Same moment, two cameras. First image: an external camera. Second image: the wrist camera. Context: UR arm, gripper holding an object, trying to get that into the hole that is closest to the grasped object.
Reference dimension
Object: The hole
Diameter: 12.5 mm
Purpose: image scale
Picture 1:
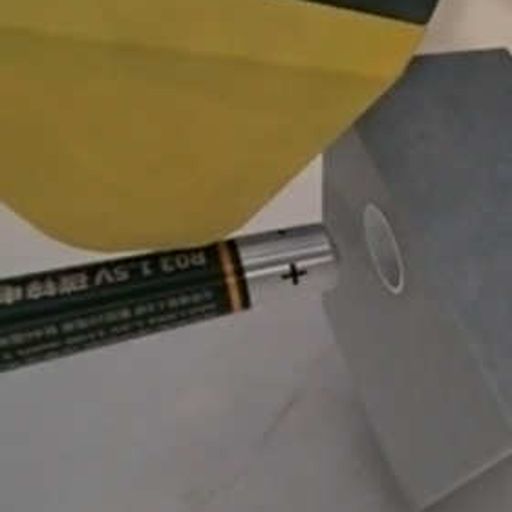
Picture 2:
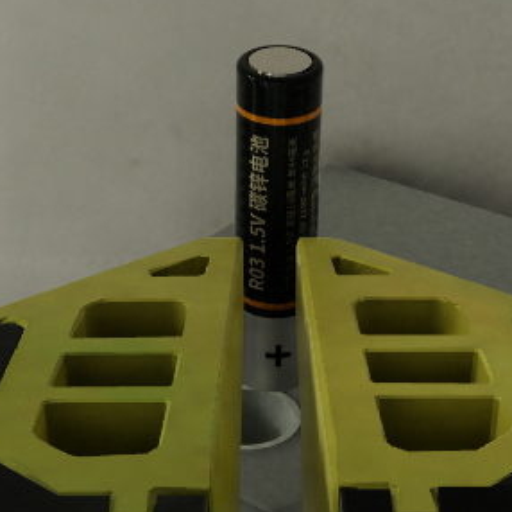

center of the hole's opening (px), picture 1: [382, 249]
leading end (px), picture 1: [337, 253]
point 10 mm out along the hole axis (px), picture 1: [314, 270]
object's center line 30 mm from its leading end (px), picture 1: [67, 311]
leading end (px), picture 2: [272, 376]
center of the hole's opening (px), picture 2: [245, 416]
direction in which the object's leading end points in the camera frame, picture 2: [-0.02, 0.92, 0.40]
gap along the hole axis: 6 mm
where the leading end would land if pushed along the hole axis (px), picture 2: [271, 416]
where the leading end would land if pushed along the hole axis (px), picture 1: [374, 241]
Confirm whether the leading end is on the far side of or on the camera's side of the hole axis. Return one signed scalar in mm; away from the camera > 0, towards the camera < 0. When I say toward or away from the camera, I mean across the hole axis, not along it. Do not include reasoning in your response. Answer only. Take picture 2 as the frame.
0
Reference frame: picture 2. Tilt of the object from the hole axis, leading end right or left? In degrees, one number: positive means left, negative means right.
0
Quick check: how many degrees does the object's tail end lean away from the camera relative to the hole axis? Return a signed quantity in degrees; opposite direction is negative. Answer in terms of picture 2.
-5
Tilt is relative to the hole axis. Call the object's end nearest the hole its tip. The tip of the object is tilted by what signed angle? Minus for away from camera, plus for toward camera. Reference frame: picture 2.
-5°
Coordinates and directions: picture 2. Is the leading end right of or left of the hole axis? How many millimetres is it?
right, 3 mm
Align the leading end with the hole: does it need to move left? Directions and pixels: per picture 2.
yes
